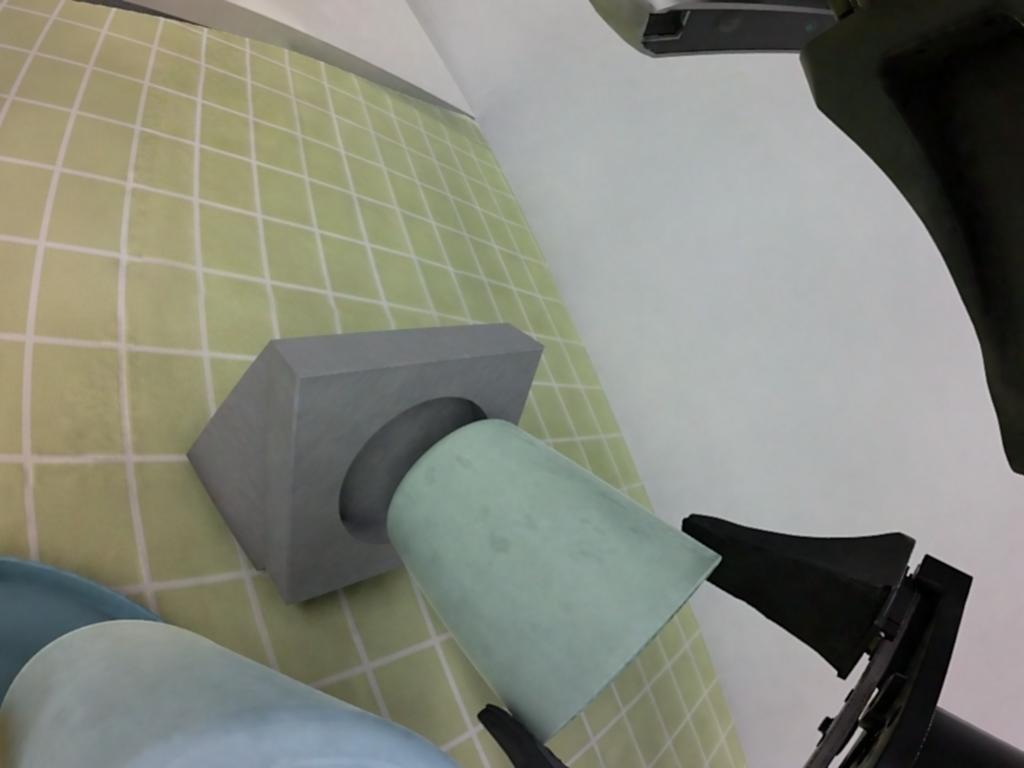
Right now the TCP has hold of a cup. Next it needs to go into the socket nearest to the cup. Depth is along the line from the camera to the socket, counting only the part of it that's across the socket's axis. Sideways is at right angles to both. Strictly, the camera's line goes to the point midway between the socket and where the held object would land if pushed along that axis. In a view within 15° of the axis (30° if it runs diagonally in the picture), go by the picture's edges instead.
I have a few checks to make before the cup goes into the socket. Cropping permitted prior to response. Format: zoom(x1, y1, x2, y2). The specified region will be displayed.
zoom(230, 300, 650, 720)
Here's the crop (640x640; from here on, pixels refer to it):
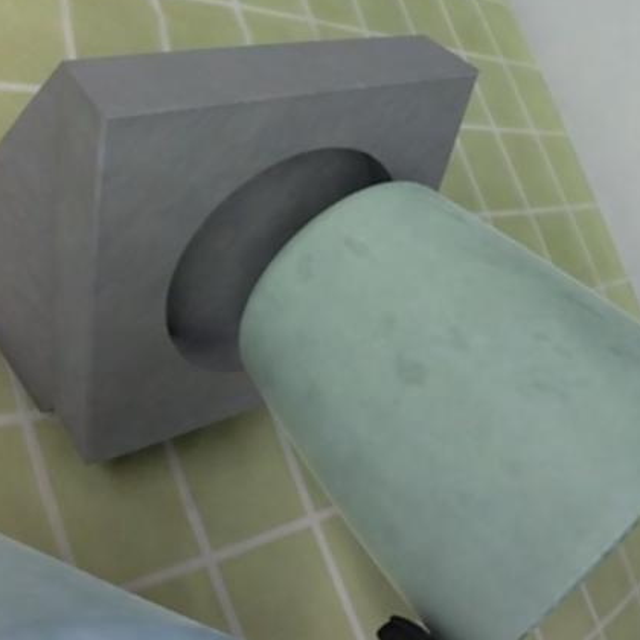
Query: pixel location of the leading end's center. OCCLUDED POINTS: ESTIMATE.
[336, 278]
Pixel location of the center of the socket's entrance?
[289, 268]
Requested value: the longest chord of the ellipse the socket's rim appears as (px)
277 px
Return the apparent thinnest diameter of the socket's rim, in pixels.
165 px
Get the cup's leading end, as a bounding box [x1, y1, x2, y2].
[235, 178, 426, 367]
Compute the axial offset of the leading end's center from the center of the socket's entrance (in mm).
7 mm
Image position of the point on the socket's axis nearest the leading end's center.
[306, 286]
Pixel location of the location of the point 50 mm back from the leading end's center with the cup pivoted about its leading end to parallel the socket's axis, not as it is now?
[493, 429]
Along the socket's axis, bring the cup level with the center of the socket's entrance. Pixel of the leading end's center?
[319, 260]
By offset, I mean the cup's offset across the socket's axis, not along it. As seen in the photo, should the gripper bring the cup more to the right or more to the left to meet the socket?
It should bring it more to the left.
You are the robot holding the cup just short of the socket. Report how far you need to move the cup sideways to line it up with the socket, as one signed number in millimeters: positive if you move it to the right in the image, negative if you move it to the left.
-6 mm
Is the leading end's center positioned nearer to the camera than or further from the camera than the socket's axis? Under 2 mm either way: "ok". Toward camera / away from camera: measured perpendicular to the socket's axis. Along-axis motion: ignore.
Further
